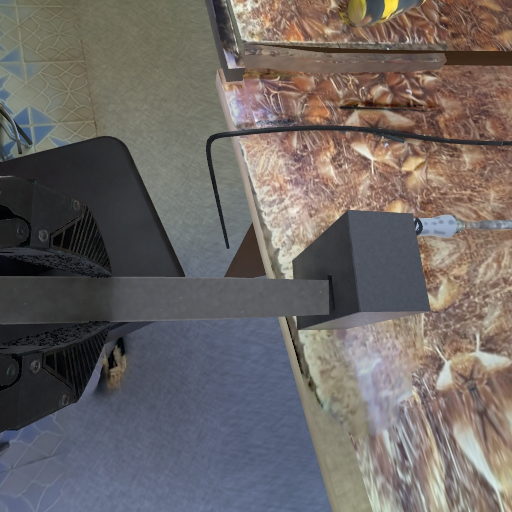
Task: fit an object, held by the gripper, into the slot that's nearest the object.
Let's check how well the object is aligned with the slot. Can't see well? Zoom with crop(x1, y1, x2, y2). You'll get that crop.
crop(200, 220, 360, 380)
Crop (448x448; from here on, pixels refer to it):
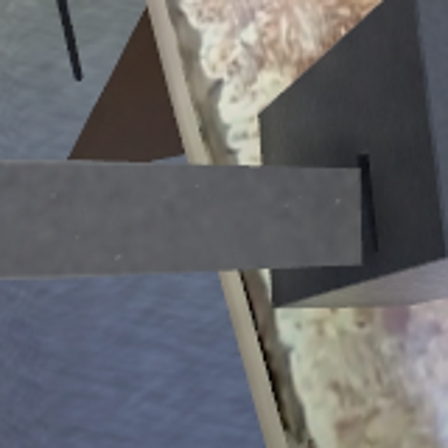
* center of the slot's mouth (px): (367, 201)
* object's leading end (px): (356, 216)
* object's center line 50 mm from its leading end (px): (141, 218)
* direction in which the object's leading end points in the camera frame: [0.98, 0.01, 0.21]
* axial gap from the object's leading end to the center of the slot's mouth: 3.1 mm
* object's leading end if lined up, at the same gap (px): (354, 201)
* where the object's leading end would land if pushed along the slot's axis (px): (368, 216)
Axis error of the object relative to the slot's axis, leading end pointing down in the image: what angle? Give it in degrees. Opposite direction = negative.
-0.5
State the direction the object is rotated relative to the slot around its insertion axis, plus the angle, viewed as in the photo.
clockwise, 11.6°
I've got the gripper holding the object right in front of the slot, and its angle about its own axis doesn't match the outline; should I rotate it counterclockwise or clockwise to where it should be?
Rotate it 11.6° counterclockwise.
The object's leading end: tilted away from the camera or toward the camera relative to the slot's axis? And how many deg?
toward, 0.3°
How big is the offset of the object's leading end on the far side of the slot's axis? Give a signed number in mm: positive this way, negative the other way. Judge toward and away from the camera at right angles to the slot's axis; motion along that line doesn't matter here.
-0.6
